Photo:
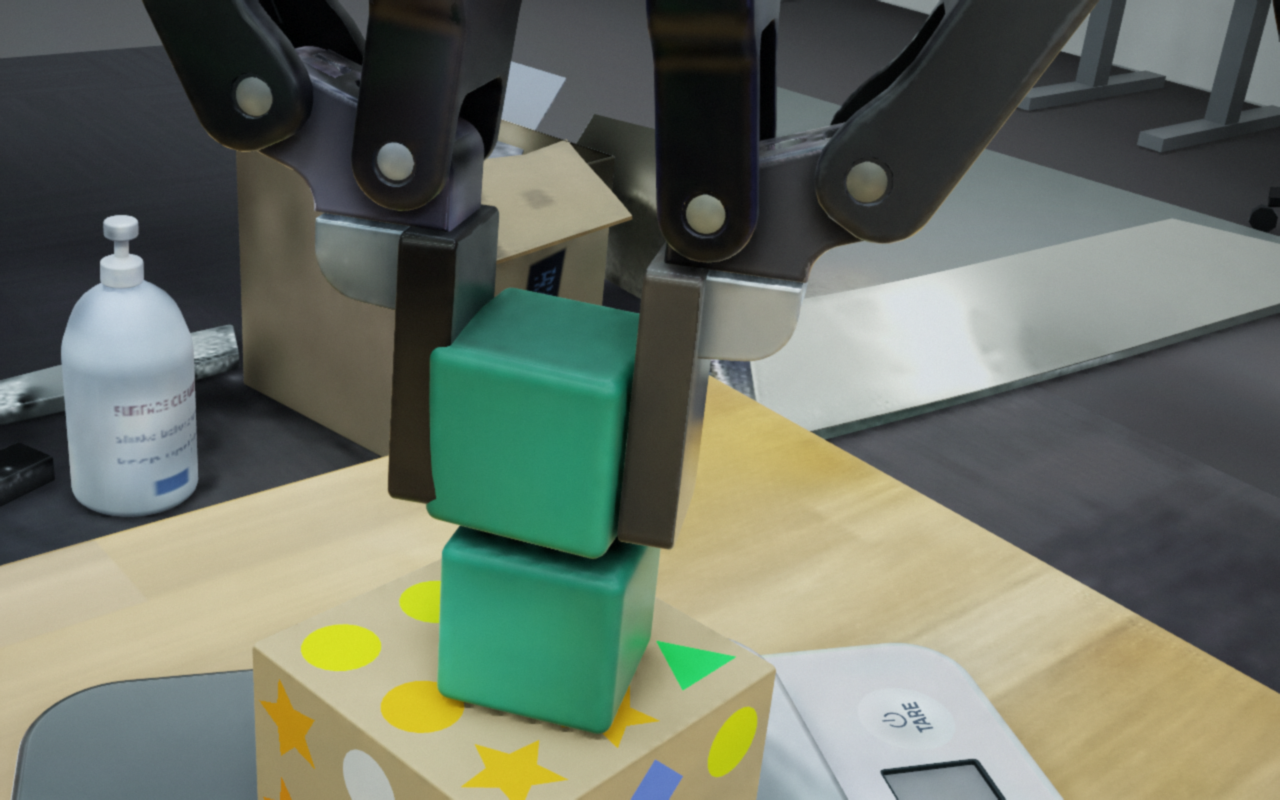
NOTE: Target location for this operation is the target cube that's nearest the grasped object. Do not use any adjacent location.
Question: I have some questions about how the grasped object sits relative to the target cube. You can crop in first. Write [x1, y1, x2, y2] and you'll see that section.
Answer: [290, 300, 730, 740]
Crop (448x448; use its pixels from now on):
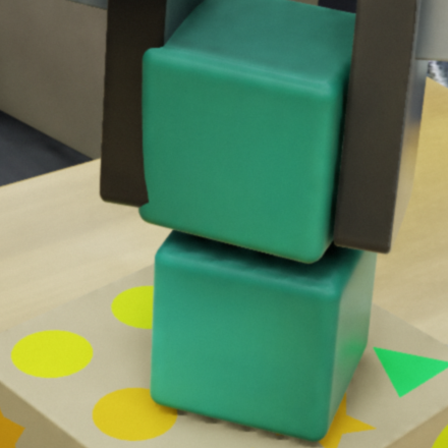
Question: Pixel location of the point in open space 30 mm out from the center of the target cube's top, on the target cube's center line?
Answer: [287, 22]
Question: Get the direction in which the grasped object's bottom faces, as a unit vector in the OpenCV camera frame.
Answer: [-0.09, 0.90, 0.43]
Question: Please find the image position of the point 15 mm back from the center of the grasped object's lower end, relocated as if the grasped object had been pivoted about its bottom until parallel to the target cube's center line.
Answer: [266, 105]
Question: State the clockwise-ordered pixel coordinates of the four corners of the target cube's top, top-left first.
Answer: [216, 164], [384, 199], [337, 290], [151, 250]
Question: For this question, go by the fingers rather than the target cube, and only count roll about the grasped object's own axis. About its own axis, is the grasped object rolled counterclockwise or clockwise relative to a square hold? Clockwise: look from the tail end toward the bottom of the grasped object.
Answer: clockwise
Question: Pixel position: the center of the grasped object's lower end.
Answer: [260, 204]
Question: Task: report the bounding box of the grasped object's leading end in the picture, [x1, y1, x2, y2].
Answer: [133, 145, 377, 271]
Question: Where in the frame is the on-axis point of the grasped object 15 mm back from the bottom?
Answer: [266, 105]
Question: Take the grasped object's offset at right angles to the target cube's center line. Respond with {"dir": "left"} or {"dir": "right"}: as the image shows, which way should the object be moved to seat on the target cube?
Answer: {"dir": "right"}
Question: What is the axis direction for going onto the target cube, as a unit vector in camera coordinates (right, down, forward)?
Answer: [-0.09, 0.90, 0.44]
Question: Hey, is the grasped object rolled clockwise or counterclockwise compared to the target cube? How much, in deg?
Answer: 4 deg clockwise
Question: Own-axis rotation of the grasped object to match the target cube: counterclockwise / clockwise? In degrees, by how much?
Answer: 4 deg counterclockwise
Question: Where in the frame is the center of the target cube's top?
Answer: [272, 223]
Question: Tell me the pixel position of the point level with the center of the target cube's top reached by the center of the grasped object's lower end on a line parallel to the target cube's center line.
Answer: [258, 222]
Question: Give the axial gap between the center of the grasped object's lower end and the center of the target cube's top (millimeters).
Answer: 2.9
